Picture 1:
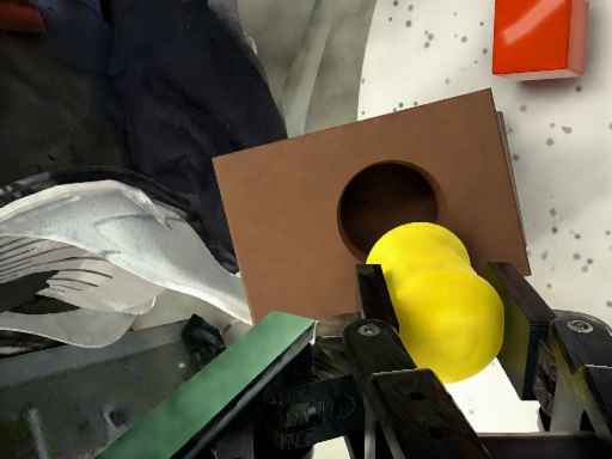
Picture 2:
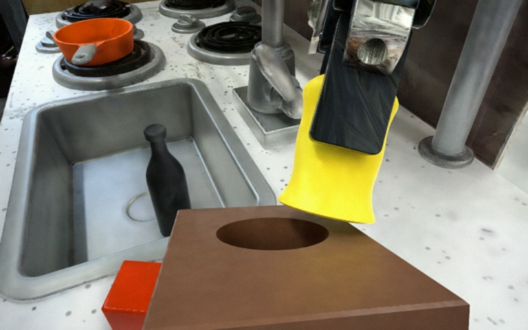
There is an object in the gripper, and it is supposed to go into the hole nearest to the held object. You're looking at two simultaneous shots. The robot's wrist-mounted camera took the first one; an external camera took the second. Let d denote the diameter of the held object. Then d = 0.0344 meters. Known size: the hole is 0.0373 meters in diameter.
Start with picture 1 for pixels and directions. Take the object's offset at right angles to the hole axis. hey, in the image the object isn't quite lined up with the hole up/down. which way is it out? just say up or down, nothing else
down
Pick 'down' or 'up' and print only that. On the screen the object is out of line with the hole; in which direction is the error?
down
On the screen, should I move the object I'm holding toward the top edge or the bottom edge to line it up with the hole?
top
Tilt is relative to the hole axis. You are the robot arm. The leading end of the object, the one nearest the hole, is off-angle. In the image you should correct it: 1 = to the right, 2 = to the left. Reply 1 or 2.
1
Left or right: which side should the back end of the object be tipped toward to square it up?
Left
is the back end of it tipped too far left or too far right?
right
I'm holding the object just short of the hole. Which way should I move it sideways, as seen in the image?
Left.
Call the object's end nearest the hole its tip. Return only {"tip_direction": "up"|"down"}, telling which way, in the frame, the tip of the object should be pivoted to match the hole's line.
{"tip_direction": "down"}
